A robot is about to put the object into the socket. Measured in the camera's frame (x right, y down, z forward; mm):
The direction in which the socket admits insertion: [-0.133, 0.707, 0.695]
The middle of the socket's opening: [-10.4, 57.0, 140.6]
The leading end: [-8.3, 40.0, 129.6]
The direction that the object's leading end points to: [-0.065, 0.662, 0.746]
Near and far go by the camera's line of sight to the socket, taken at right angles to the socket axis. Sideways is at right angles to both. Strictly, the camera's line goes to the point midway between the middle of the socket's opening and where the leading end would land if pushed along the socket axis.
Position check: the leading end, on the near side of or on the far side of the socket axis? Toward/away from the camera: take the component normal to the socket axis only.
far side
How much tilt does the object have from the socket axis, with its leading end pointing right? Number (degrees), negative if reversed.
3.4
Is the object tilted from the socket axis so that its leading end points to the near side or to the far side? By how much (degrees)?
4.3 degrees to the far side
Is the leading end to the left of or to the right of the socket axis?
left
